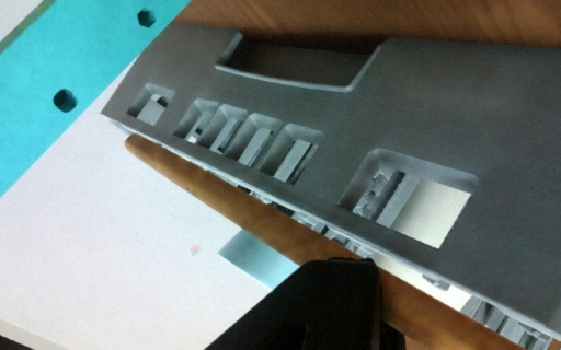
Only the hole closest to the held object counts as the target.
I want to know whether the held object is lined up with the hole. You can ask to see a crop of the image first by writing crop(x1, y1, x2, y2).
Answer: crop(10, 40, 190, 220)
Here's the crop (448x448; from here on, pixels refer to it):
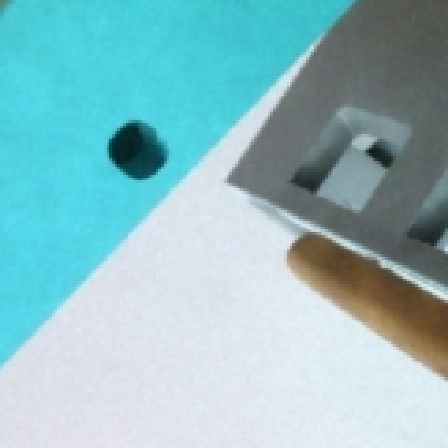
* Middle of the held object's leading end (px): (310, 257)
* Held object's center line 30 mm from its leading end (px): (390, 306)
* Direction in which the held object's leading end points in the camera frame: [-0.51, -0.23, 0.83]
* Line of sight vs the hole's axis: 13.9 degrees

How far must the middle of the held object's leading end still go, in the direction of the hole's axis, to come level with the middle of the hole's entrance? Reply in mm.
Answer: Can't tell exactly from nearly end-on: about 68 to 99 mm. A look from the side would settle it.
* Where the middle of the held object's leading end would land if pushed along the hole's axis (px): (152, 174)
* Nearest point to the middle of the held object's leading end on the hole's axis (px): (293, 225)

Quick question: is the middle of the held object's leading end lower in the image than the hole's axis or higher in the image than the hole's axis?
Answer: Lower

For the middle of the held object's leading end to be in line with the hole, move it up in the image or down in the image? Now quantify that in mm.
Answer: Up, 5 mm

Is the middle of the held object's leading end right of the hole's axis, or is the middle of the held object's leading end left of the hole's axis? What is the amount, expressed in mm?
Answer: Right, 2 mm

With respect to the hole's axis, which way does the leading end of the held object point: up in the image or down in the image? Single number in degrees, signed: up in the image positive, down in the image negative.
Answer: 1.1
